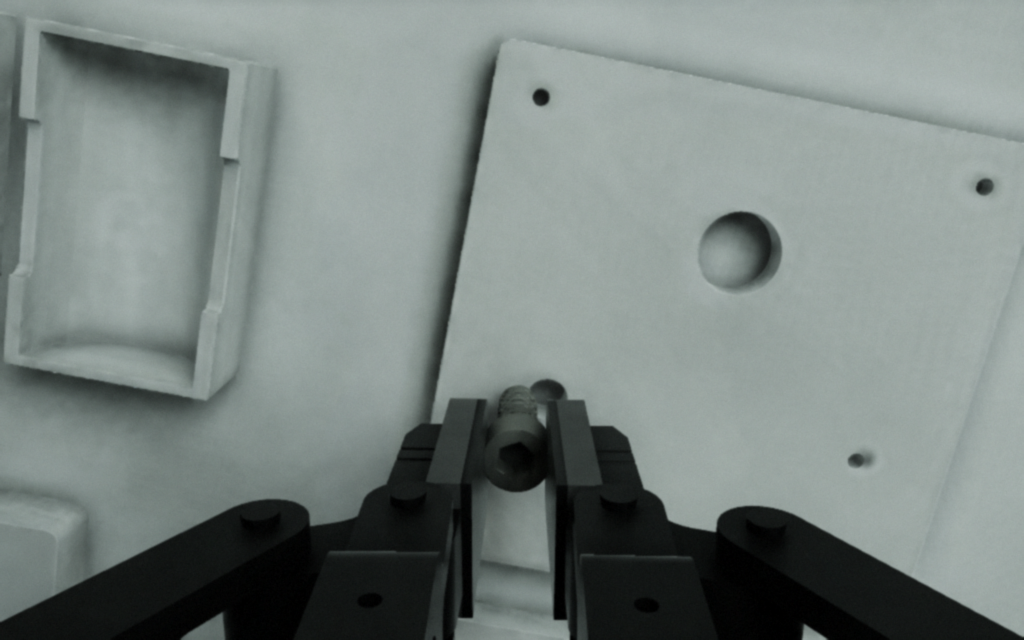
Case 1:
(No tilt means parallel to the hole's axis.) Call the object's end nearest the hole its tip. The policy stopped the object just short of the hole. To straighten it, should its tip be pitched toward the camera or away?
Its tip should be pitched away from the camera.
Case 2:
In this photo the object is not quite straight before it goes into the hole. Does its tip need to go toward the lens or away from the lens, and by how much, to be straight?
Away from the lens, 3.0°
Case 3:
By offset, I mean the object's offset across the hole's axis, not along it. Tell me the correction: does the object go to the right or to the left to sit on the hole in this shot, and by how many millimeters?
To the right, 6.0 millimeters
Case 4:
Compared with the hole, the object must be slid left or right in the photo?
Right
